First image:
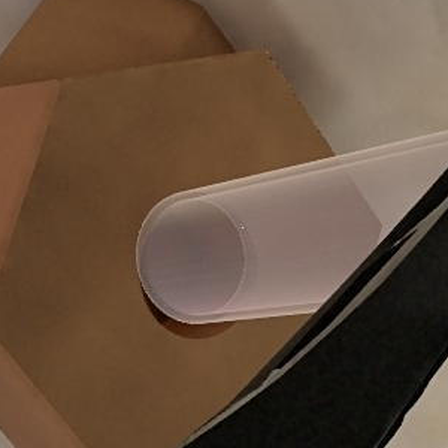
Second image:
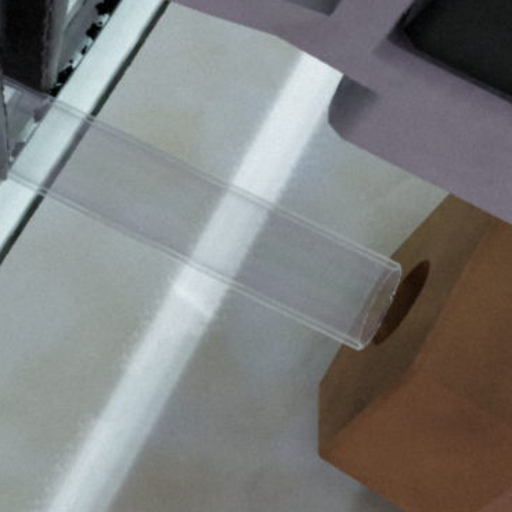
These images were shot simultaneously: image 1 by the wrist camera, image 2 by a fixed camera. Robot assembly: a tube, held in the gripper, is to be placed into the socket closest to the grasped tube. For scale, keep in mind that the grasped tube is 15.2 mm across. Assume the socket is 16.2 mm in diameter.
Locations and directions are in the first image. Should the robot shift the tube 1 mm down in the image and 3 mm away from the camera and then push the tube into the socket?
No. Swing the tube's rear end 6.5° down in the image, pivoting on its leading end. Then make that move, and guide it straight in.
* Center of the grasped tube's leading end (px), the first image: (194, 257)
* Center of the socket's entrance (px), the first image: (200, 270)
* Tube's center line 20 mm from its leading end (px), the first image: (291, 241)
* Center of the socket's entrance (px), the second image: (400, 302)
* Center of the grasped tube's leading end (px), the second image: (379, 307)
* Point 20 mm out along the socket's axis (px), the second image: (296, 235)
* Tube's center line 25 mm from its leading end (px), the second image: (237, 238)
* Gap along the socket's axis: 3 mm
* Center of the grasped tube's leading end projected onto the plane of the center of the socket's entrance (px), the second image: (394, 316)
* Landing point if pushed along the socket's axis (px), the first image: (181, 256)
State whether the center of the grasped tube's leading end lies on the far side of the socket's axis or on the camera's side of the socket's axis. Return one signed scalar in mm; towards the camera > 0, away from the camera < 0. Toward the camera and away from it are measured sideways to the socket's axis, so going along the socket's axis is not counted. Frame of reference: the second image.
2
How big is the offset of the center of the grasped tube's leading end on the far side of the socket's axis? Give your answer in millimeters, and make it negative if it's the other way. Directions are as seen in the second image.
-2
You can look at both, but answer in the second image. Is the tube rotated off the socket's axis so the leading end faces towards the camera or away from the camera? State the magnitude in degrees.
1.7° towards
